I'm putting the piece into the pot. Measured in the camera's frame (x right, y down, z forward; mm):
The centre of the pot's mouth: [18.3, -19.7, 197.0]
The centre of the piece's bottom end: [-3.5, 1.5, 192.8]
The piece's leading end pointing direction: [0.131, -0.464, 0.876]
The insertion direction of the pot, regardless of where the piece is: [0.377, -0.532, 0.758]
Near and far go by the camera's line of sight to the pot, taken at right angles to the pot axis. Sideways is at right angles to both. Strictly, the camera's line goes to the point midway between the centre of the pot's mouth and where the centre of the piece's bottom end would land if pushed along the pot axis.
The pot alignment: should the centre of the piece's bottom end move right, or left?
Right

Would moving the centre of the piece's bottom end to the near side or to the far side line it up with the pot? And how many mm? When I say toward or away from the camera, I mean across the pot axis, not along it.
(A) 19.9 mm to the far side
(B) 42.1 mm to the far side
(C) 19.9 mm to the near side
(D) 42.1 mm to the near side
C

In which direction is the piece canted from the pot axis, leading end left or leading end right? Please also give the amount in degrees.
Left, 9°

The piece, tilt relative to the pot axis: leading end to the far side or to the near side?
Far side
